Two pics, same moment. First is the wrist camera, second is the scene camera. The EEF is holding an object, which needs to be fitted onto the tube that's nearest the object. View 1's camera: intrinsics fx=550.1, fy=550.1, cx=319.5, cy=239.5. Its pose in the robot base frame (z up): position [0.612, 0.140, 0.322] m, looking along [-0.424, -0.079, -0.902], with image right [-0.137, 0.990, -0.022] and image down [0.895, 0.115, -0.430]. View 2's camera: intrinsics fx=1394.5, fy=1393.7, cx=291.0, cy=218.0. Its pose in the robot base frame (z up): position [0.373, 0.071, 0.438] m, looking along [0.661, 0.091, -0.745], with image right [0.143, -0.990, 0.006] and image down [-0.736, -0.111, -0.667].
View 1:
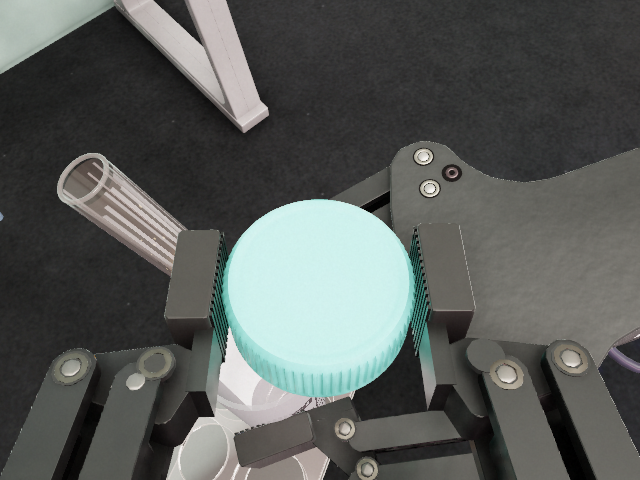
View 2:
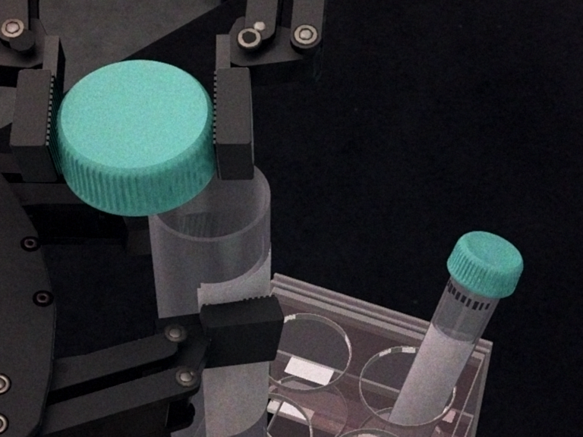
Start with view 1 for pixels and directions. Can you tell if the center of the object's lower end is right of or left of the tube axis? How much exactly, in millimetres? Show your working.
Bottom at [319, 307], tube at [255, 343]
Gap along the axis ≈ 15.5 mm
Pushed straight on, it lands at [320, 330]
Its miss has a component of 66.7 px right
Scale that way ≈ 4.66 px/mm
Offset = 66.7 / 4.66 = 14.3 mm
So: right, 14.3 mm

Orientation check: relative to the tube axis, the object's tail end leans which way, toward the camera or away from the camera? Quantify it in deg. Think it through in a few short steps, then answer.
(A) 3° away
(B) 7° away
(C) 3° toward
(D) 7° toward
If it were straight, the object would be seen about 19° from end-on
It's seen about 22° from end-on
Its tail end leans 22 - 19 = 3° away from the camera, so its bottom points toward the camera
So: A
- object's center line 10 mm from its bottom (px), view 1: [318, 285]
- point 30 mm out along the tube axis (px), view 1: [232, 296]
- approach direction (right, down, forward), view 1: [0.02, 0.43, 0.90]
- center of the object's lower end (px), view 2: [140, 155]
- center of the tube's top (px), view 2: [208, 194]
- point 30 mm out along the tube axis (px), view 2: [203, 98]
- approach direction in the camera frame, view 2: [-0.01, 0.67, 0.74]
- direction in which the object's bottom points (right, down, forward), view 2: [0.01, 0.62, 0.78]
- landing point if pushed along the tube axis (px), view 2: [145, 203]
